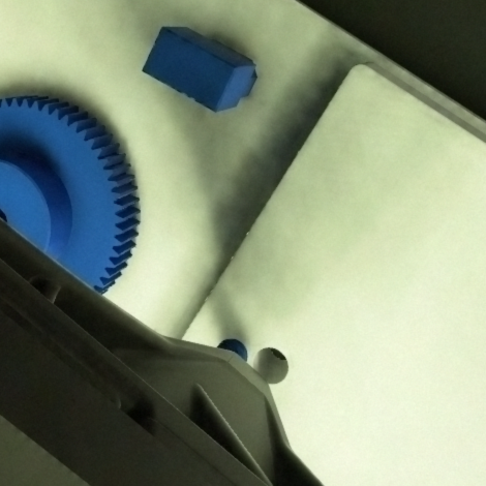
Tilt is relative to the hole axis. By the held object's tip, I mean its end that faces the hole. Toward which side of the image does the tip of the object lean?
Left

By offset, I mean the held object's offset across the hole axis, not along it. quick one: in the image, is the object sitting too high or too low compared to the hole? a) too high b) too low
a

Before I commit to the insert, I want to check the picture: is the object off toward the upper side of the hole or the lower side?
It's off toward the upper side in the picture.

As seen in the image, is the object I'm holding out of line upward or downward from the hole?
upward

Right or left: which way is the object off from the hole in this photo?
It's off to the left.
